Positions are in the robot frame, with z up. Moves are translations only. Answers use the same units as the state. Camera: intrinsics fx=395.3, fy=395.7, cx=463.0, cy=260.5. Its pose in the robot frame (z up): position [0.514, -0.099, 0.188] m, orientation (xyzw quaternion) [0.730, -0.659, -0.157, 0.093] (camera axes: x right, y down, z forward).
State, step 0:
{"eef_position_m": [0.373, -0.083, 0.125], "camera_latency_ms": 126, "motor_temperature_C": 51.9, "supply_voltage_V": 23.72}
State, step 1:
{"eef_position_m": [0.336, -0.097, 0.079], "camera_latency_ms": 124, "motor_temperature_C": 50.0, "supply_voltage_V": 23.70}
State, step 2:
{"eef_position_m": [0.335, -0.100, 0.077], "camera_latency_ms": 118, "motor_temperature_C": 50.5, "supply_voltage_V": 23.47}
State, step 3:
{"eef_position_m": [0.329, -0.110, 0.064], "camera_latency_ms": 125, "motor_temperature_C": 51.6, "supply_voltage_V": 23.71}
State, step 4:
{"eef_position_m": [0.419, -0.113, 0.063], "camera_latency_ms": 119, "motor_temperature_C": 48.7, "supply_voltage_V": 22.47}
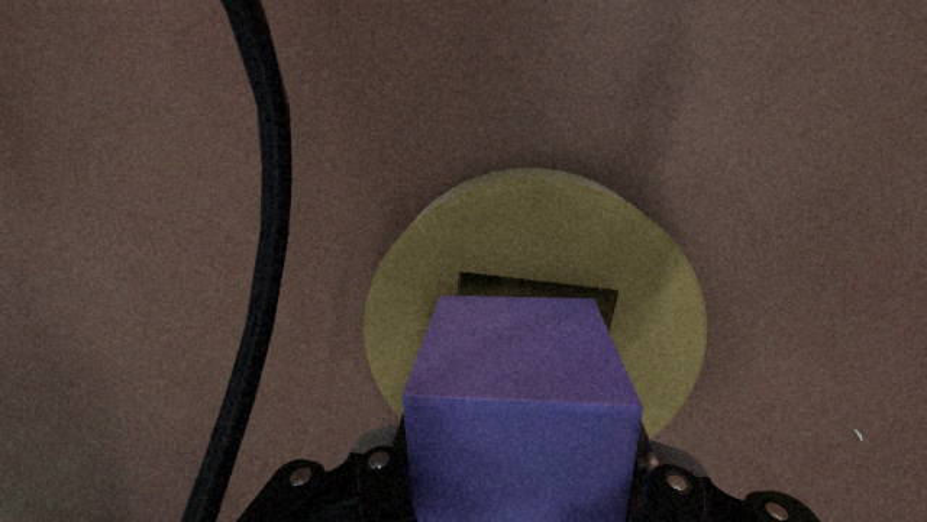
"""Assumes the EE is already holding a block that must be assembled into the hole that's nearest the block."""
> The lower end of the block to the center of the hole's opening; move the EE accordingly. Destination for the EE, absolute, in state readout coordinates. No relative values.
[0.420, -0.118, 0.054]
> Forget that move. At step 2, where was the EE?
[0.335, -0.100, 0.077]
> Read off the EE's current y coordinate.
-0.113
